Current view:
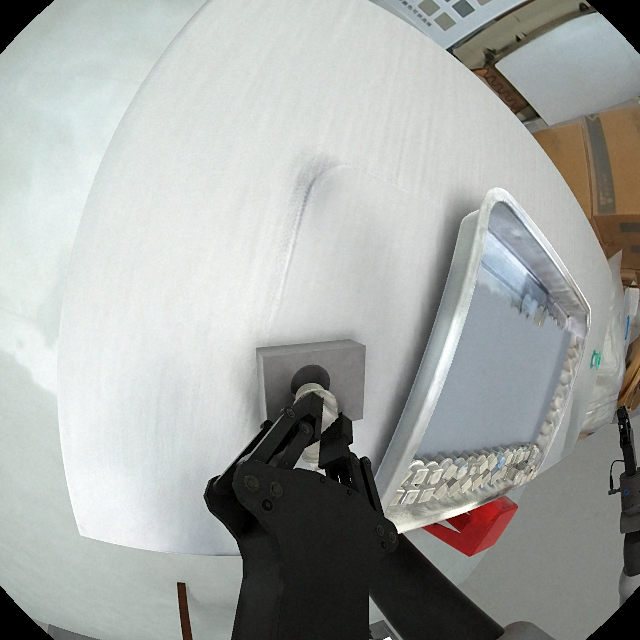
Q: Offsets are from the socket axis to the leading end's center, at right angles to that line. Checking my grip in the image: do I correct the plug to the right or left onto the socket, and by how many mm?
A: Right, 3 mm

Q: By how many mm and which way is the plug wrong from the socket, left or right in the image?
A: 3 mm left

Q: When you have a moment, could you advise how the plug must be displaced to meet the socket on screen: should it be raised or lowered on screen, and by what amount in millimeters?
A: Raised, 5 mm

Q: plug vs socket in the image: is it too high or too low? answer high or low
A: low

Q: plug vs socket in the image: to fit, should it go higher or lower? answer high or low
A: high

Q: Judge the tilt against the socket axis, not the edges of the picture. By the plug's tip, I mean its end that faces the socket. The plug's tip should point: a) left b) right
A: a

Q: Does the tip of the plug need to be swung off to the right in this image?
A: No.

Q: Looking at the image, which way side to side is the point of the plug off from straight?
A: Right

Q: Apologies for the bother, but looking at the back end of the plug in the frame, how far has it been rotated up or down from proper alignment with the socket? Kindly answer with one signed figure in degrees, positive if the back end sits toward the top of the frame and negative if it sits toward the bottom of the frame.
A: -6°

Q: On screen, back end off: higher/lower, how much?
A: Lower, 6°

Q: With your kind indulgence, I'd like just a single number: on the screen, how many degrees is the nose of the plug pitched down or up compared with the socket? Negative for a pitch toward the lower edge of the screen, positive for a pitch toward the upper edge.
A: +6°
